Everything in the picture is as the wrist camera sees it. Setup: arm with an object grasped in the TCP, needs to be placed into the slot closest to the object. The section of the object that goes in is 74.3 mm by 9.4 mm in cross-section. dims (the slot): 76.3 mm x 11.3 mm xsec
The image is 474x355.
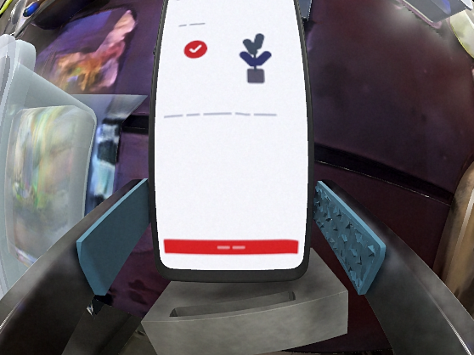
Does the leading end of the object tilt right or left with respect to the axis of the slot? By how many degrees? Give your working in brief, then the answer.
Leading end at (231,280)
50 mm back along its center line: (230,176)
If it were straight, that would be at (206,179)
The difference has a component of 23.4 px right
At about 2.25 px/mm, that's 23.4 / 2.25 = 10.4 mm
Its tail end leans asin(10.4 / 50) = 12° that way, so its leading end points left
Final answer: 12 degrees left
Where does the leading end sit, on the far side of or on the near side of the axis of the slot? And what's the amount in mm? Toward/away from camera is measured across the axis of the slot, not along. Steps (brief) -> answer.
Leading end at (231,280), slot at (230,306)
Gap along the axis ≈ 23.3 mm
Pushed straight in, it lands at (241,317)
Its miss has a component of 13.1 px to the near side
Scale that way ≈ 0.96 px/mm
Offset = 13.1 / 0.96 = 13.6 mm
Final answer: 13.6 mm to the near side
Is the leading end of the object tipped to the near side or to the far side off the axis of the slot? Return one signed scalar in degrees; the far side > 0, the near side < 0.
+4
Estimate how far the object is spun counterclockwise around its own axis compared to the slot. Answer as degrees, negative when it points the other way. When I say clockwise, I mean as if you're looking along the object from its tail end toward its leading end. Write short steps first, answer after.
Across its leading end, its midline runs from (166,277) to (297,277)
Matched to the slot, that would run from (167,275) to (298,279)
So it's rolled about 4° counterclockwise
Final answer: +4
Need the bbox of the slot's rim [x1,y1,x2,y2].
[168, 289, 296, 317]
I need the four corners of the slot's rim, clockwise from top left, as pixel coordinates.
(174,307), (292,289), (296,299), (168,317)
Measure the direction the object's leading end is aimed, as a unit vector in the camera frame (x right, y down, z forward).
[0.00, 0.99, 0.14]
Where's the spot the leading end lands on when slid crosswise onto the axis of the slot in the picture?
(220,272)
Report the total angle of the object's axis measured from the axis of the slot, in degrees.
13
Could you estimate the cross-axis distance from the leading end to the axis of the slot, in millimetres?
14.3
